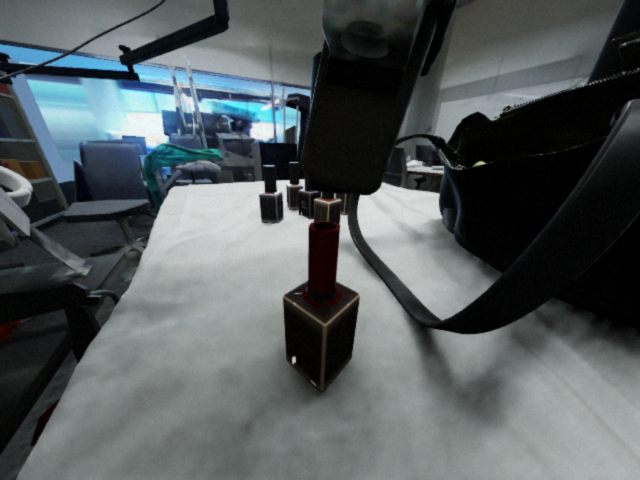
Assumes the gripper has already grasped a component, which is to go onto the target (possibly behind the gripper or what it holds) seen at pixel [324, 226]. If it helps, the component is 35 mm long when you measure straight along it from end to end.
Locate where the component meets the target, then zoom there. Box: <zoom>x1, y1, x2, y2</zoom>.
<zoom>280, 180, 380, 280</zoom>
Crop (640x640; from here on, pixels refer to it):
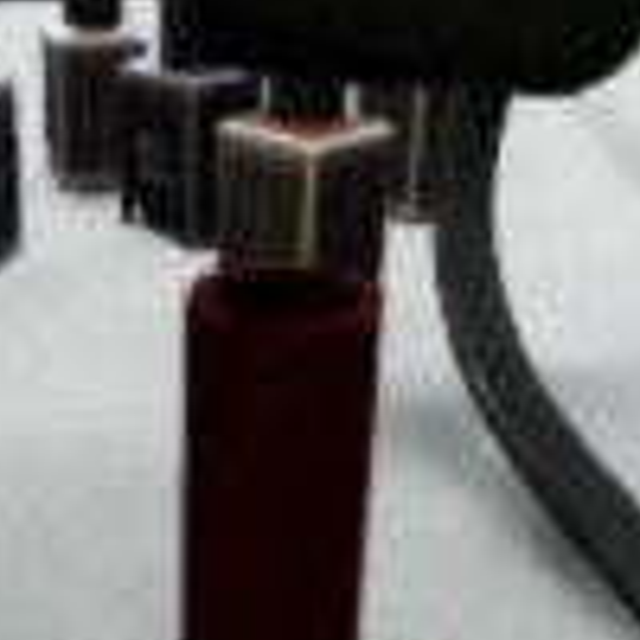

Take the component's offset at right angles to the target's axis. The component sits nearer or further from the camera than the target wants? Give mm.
Nearer, 5 mm.

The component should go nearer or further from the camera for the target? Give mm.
Further, 5 mm.
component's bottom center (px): (329, 61)
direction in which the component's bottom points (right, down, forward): [-0.07, 0.93, 0.36]
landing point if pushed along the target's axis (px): (315, 328)
